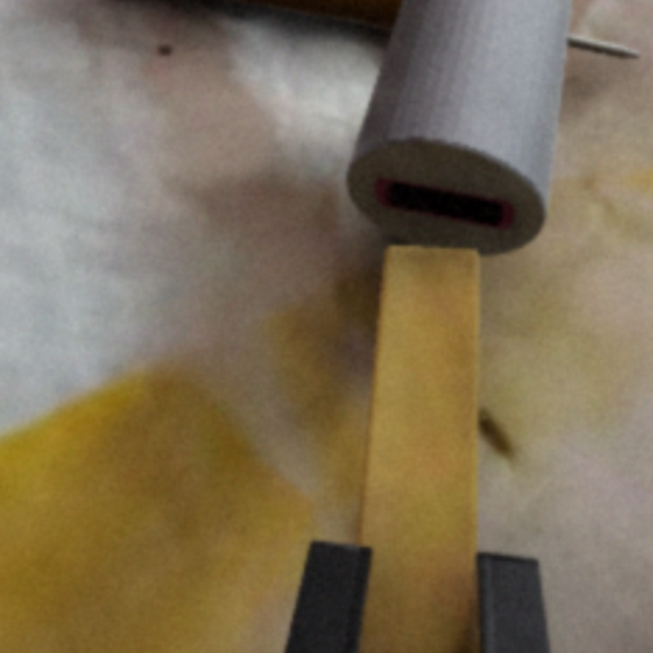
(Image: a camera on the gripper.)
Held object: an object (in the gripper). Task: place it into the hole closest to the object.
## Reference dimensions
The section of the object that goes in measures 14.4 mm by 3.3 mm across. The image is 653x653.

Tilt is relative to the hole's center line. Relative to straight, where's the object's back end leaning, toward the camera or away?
It's leaning away from the camera.

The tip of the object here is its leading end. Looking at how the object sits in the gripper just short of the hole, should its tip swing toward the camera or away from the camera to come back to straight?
Its tip should swing 8.0° away from the camera.

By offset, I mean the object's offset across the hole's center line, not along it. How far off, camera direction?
1.9 mm too close to the camera.

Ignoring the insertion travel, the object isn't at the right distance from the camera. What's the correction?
Move it farther from the camera.

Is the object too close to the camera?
Yes.

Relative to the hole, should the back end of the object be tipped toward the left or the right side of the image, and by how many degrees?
Toward the left side, 9.4 degrees

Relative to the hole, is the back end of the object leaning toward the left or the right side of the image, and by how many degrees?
Toward the right side, 9.4 degrees

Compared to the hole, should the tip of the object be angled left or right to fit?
Right.
